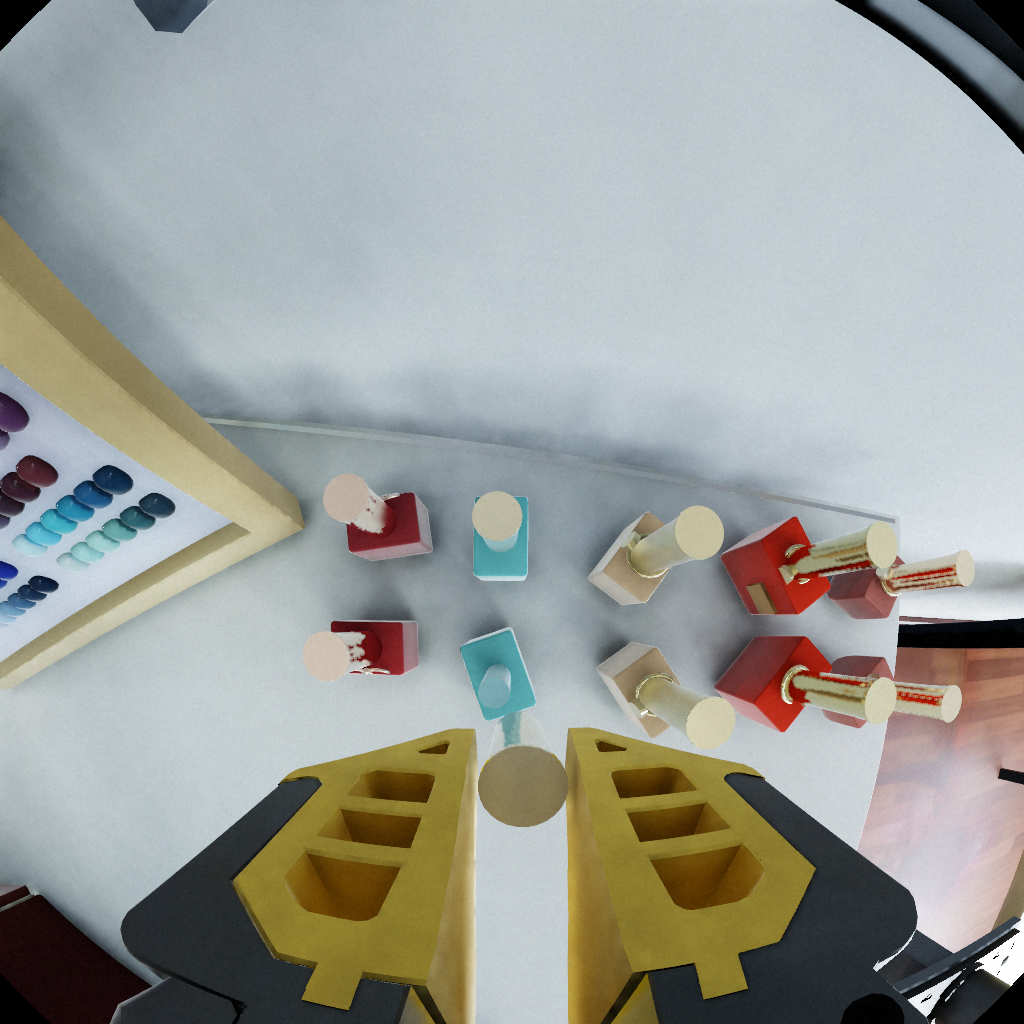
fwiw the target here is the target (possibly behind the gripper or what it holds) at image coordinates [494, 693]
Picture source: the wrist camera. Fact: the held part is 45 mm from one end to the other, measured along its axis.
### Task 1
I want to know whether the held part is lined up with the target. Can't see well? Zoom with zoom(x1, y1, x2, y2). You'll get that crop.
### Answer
zoom(450, 640, 590, 780)
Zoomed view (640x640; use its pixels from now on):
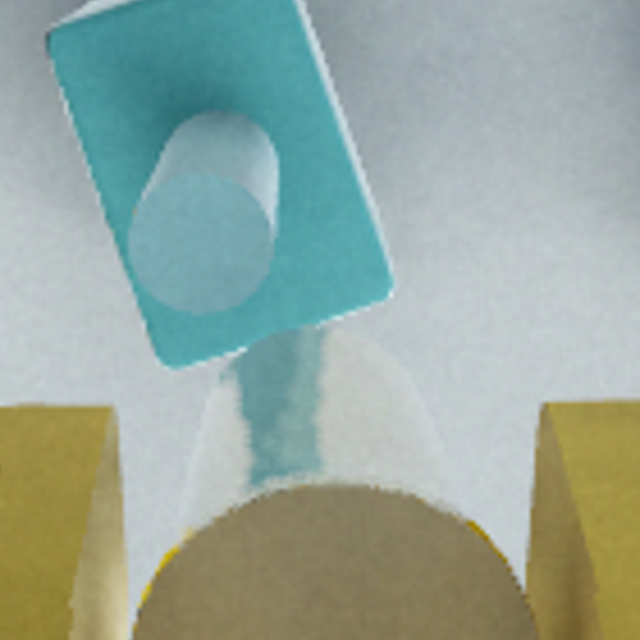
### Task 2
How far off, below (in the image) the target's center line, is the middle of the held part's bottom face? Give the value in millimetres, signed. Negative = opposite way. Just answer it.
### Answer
+7.8
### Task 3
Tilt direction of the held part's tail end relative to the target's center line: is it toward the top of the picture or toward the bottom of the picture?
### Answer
up
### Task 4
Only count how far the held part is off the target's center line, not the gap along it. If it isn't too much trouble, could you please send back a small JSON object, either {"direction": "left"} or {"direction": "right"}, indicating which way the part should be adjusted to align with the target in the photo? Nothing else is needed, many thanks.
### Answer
{"direction": "left"}
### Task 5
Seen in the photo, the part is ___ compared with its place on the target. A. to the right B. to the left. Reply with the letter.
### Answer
A
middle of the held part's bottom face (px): (314, 433)
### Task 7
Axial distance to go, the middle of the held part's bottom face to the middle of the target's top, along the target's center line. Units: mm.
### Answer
Unclear when looking along the axis: probably 8 to 24 mm. A side view would settle it.
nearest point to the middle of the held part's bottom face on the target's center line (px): (188, 299)
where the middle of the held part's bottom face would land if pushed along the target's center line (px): (310, 361)
